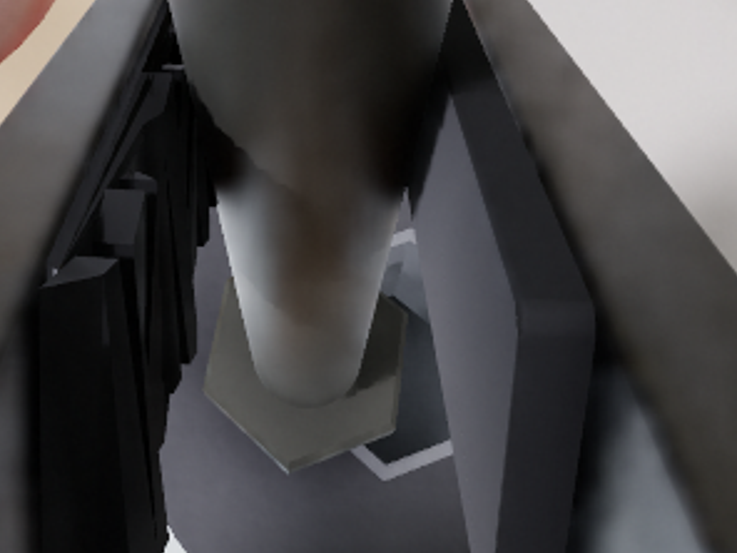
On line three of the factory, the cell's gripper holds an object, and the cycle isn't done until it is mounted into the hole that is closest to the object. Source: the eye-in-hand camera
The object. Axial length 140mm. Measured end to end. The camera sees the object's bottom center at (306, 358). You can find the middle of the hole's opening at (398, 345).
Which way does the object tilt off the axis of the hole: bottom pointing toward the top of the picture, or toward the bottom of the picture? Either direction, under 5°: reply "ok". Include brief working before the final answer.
Bottom at (306, 358)
50 mm back along its center line: (312, 268)
If it were straight, that would be at (310, 262)
The difference has a component of 6.4 px toward the bottom of the picture
At about 8.58 px/mm, that's 6.4 / 8.58 = 0.7 mm
Its rear end leans asin(0.7 / 50) = 1° that way, so its bottom points toward the top of the picture
=> ok
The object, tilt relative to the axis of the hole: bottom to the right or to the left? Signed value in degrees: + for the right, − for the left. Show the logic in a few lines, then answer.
Bottom at (306, 358)
50 mm back along its center line: (312, 268)
If it were straight, that would be at (310, 262)
The difference has a component of 1.9 px to the right
At about 8.66 px/mm, that's 1.9 / 8.66 = 0.2 mm
Its rear end leans asin(0.2 / 50) = 0° that way
=> 0
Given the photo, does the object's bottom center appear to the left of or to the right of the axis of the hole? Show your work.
Bottom at (306, 358), hole at (398, 345)
Gap along the axis ≈ 0.9 mm
Pushed straight in, it lands at (306, 360)
Its miss has a component of 92.7 px to the left
Scale that way ≈ 6.19 px/mm
Offset = 92.7 / 6.19 = 15.0 mm
=> Left
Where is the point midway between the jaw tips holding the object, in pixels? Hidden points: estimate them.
(309, 51)
